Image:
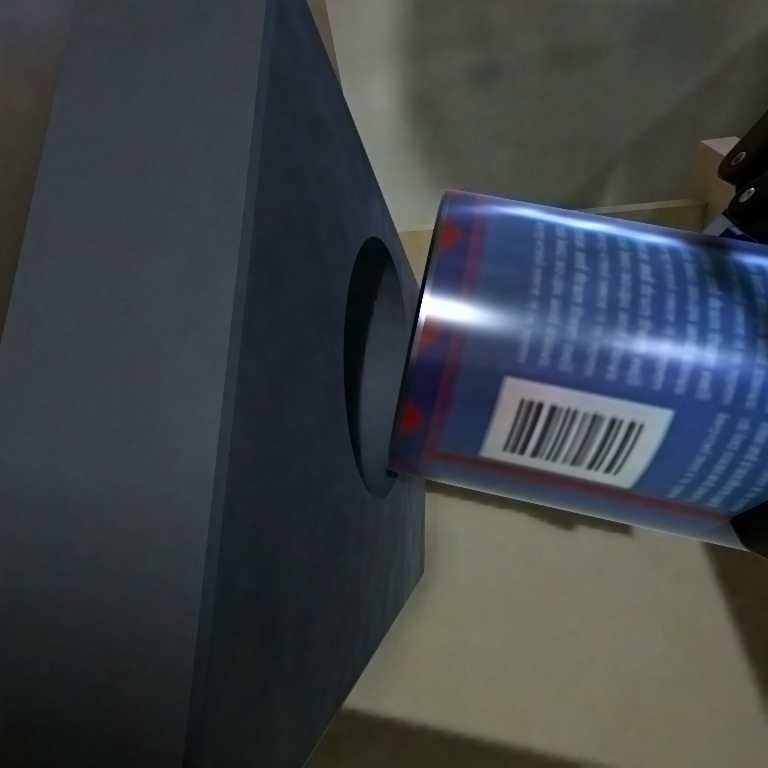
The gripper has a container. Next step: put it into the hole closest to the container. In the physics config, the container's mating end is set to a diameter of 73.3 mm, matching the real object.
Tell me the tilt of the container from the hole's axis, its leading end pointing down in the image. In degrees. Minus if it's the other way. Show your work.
Leading end at (414, 335)
50 mm back along its center line: (600, 372)
If it were straight, that would be at (618, 326)
The difference has a component of 45.9 px down in the image
At about 3.97 px/mm, that's 45.9 / 3.97 = 11.6 mm
Its back end leans asin(11.6 / 50) = 13° that way, so its leading end points up in the image
So: -13

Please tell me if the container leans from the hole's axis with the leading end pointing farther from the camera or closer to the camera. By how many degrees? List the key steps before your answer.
If it were straight, the container would be seen about 80° from end-on
It's seen about 89° from end-on
Its back end leans 89 - 80 = 9° farther from the camera, so its leading end points closer to the camera
So: 9° closer

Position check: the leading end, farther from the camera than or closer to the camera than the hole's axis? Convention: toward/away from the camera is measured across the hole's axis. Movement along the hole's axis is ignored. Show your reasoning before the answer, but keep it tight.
Leading end at (414, 335), hole at (386, 369)
Gap along the axis ≈ 10.6 mm
Pushed straight in, it lands at (376, 336)
Its miss has a component of 8.6 px closer to the camera
Scale that way ≈ 0.86 px/mm
Offset = 8.6 / 0.86 = 10.0 mm
So: closer

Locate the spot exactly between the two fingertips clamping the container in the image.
(670, 435)

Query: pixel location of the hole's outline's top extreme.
(382, 240)
